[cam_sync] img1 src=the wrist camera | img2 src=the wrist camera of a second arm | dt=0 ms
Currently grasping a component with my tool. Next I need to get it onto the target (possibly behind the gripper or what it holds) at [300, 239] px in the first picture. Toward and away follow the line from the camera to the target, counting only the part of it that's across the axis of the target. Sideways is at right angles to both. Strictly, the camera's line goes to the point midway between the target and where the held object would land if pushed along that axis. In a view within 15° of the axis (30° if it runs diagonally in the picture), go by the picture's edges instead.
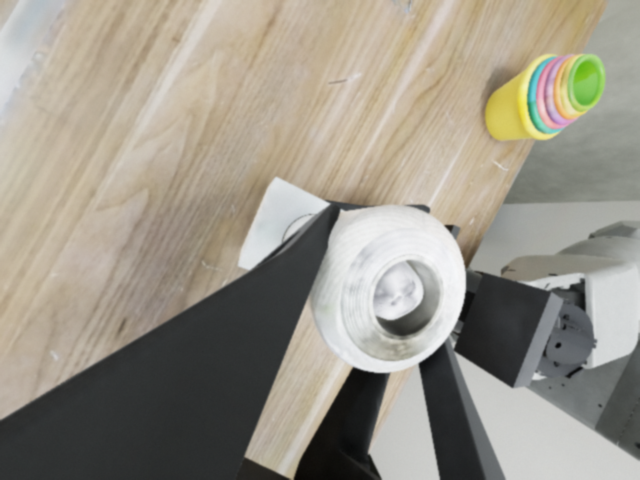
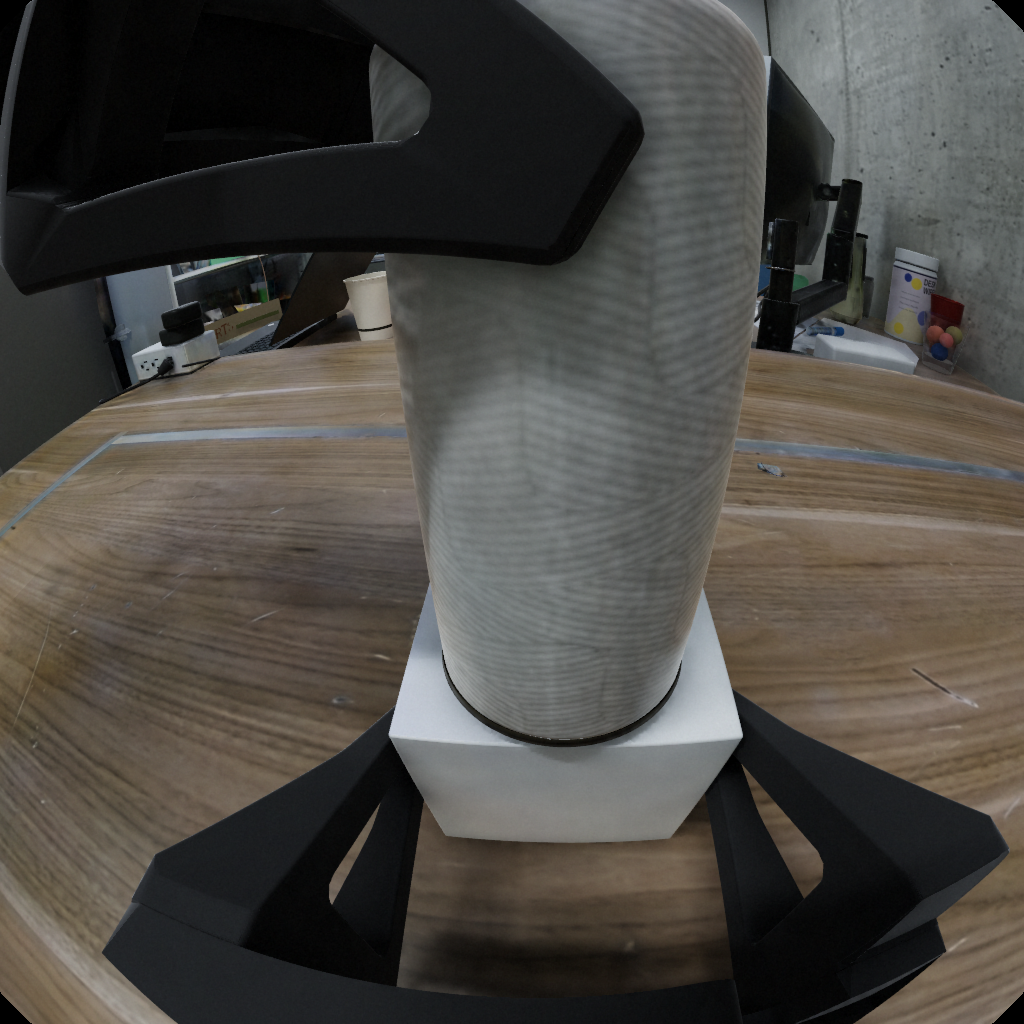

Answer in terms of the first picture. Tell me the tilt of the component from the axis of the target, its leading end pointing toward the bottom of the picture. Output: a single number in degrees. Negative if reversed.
0
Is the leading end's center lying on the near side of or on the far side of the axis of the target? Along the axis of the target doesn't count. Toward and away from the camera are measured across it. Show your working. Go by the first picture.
The first picture: leading end at [314, 247], target at [300, 239]
The second picture: leading end at [562, 644], target at [567, 612]
Let g be the gap along the axis, d the offset away from the first picture's camera, and s the offset downward in the first picture
s ≈ -0.4 mm
In the first picture it looks 11.6 mm out along the axis: 0.25 g + 0.97 d + 0.01 s = 11.6
In the second picture it looks -6.4 mm out along the axis: 0.68 g - 0.73 d + 0.07 s = -6.4
Solving: g = 2.7 mm, d = 11.3 mm
Answer: Far side
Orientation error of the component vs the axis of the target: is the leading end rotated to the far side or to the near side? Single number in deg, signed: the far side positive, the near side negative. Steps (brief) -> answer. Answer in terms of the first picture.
If it were straight, the component would be seen about 19° from end-on
It's seen about 15° from end-on
Its tail end leans 19 - 15 = 4° to the near side, so its leading end points to the far side
Answer: 4
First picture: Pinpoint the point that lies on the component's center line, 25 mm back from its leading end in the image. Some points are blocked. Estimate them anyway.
[324, 252]
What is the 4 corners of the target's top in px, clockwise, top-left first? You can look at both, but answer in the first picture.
[275, 175], [355, 216], [321, 294], [236, 266]
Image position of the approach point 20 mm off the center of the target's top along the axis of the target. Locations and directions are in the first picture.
[307, 243]
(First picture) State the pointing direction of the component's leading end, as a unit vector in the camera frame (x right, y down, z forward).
[-0.26, -0.10, 0.96]
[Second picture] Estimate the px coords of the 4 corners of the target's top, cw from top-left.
[445, 522], [683, 522], [746, 737], [385, 736]
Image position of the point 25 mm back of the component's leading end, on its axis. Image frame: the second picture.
[567, 542]
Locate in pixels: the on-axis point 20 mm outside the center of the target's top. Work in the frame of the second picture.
[569, 541]
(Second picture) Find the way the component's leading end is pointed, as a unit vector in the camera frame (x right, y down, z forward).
[0.03, 0.85, 0.53]
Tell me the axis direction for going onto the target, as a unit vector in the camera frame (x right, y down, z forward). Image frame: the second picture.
[0.05, 0.82, 0.58]
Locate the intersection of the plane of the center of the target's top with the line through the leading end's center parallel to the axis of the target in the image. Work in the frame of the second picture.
[562, 652]
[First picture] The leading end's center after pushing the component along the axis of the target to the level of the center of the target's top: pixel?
[313, 246]
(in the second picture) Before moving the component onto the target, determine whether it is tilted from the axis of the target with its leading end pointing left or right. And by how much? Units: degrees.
1 degree left
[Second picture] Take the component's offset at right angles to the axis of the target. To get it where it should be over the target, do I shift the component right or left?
right
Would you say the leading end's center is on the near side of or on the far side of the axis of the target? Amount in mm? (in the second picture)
11.2 mm to the near side
